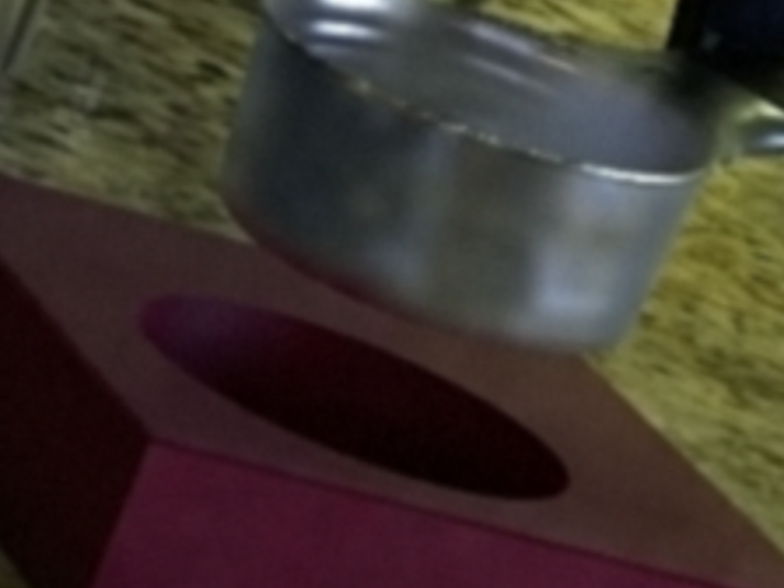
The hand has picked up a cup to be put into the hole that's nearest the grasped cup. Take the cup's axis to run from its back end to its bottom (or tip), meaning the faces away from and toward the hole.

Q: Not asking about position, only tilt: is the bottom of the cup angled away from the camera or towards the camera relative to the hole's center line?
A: away

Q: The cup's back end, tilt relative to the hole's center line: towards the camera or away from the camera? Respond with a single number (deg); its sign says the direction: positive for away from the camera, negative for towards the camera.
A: -3

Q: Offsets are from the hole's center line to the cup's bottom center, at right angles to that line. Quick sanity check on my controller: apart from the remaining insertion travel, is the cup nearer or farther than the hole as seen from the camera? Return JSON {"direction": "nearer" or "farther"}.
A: {"direction": "farther"}

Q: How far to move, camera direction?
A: 4 mm toward the camera.

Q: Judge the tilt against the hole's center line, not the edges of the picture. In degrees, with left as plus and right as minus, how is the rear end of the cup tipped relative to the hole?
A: +2°

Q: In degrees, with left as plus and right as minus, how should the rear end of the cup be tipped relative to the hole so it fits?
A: -2°
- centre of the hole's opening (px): [353, 395]
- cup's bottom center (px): [421, 266]
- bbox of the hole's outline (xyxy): [136, 295, 569, 500]
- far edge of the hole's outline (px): [374, 345]
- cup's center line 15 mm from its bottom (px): [461, 155]
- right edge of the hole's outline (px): [569, 484]
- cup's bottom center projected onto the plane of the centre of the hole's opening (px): [368, 394]
